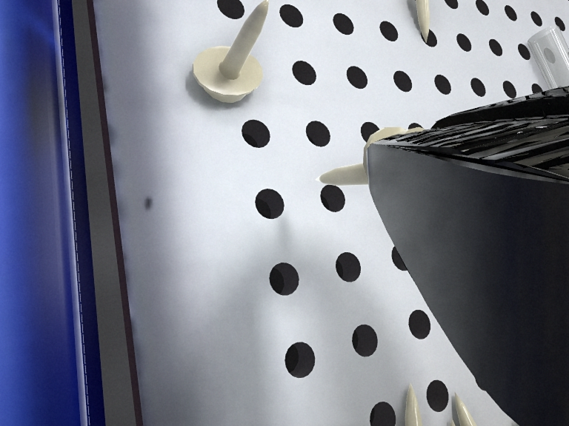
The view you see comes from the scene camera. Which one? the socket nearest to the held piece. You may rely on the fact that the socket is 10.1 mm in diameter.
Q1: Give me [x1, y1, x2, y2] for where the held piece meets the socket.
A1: [180, 110, 360, 290]
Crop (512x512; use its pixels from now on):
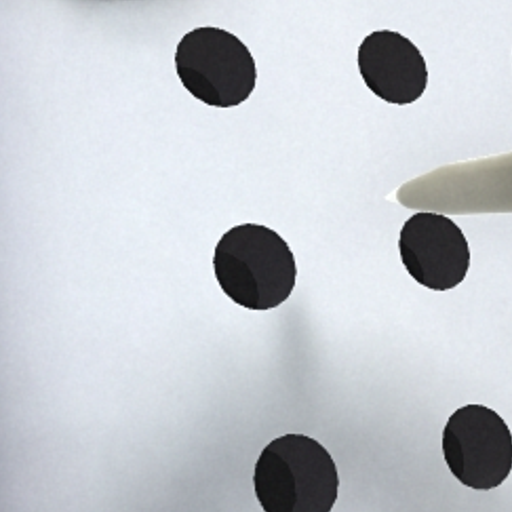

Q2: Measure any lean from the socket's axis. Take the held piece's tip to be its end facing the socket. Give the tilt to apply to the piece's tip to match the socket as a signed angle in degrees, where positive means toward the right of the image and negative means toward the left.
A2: +7.8°

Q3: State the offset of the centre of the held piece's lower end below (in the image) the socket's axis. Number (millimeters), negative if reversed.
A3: -3

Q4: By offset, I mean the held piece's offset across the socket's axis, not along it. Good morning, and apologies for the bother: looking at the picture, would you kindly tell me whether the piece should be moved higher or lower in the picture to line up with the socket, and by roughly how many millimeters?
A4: Lower, by 3 mm

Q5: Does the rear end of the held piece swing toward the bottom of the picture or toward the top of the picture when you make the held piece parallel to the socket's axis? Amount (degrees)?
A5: Up, 13.5°

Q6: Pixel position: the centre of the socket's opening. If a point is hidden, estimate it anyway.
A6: (255, 266)

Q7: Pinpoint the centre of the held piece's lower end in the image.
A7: (383, 198)

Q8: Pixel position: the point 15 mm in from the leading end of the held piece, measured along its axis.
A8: (480, 186)

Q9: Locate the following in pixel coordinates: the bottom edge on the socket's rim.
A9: (255, 310)

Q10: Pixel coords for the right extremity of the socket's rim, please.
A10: (296, 272)

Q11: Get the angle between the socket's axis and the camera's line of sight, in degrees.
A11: 28.5°

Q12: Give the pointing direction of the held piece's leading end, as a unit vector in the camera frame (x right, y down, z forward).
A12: [-0.53, 0.00, 0.85]

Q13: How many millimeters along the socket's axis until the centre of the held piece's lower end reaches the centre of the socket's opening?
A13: 17 mm

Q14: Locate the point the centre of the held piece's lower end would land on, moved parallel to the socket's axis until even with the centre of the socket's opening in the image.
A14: (310, 246)

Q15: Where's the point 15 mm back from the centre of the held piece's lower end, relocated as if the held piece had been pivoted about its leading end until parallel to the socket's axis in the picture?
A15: (463, 145)

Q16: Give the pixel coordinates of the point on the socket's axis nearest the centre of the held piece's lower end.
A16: (323, 219)
